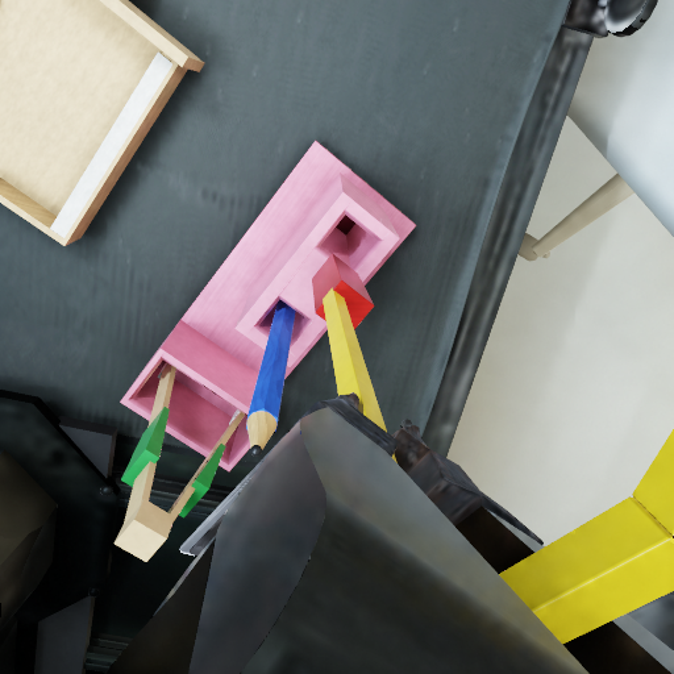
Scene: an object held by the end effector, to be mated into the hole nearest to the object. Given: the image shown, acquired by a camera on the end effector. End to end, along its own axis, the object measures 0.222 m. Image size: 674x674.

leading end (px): (334, 276)
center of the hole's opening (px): (348, 244)
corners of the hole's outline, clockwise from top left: (345, 210), (381, 240), (351, 276), (315, 248)
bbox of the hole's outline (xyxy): [315, 210, 381, 276]
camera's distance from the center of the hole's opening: 27.0 cm
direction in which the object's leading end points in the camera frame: [-0.06, -0.29, 0.95]

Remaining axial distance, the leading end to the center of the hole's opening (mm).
Hard to tell when looking along the axis: roughly 0 to 19 mm. A side view would settle it.
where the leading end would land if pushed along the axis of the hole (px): (334, 268)

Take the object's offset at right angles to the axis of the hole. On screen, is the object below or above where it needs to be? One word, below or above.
below

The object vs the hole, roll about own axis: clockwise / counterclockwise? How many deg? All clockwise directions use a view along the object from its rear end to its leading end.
0 deg

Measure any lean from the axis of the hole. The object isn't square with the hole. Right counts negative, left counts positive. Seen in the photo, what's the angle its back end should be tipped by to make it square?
3°

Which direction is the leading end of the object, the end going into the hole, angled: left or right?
left

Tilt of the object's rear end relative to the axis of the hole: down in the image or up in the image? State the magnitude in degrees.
up, 4 deg

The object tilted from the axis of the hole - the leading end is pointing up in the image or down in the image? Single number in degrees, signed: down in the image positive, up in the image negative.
+4
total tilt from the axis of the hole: 5 deg
